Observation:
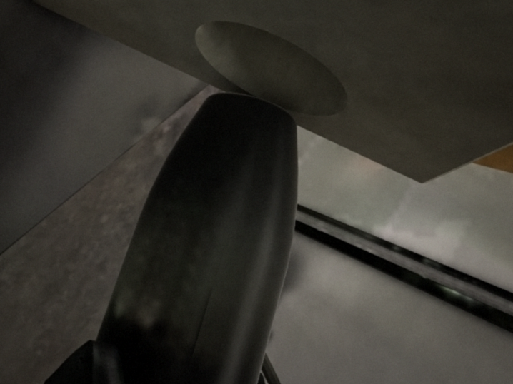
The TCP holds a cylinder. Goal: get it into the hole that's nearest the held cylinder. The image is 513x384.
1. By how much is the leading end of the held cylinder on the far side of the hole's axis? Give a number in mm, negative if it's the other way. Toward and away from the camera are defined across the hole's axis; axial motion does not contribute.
17.9
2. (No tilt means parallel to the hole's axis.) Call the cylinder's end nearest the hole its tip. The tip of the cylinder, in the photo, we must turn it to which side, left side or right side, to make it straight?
right
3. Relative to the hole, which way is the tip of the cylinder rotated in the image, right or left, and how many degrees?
Left, 11 degrees
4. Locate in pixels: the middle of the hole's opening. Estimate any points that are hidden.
[267, 72]
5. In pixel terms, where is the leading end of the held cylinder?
[251, 108]
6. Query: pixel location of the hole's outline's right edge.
[342, 111]
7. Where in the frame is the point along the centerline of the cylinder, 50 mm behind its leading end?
[196, 293]
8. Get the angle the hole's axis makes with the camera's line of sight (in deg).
68°
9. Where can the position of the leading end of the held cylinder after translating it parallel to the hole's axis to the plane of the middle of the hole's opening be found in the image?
[258, 95]
